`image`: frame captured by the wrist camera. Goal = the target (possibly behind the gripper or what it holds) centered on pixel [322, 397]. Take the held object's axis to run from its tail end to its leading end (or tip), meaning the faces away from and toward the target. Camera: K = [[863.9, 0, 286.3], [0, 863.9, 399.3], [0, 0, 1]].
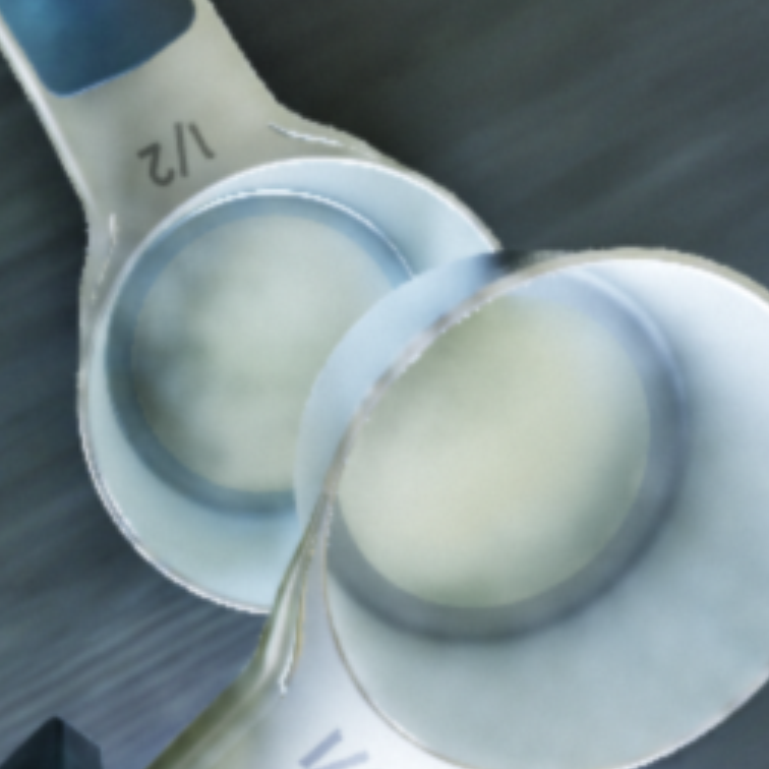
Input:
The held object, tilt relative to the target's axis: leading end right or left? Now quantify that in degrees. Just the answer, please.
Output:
right, 4°
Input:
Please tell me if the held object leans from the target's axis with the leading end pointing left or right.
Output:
right
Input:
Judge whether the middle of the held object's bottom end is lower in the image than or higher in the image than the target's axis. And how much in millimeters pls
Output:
lower, 2.9 mm
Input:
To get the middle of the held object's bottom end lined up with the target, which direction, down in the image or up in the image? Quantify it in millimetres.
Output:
up, 2.9 mm
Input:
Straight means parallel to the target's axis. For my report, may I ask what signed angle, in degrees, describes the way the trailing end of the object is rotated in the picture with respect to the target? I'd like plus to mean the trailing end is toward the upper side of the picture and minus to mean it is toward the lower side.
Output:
-2°
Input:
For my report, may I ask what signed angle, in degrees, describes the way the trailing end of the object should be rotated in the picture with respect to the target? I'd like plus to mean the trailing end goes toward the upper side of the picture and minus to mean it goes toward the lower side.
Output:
+2°
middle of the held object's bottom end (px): [494, 457]
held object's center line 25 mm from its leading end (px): [592, 537]
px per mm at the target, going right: 6.3
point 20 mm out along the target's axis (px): [363, 431]
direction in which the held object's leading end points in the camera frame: [-0.17, -0.27, 0.95]
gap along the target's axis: 25.9 mm
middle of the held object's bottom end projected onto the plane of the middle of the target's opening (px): [419, 410]
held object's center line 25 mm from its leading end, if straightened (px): [607, 527]
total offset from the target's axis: 16.3 mm
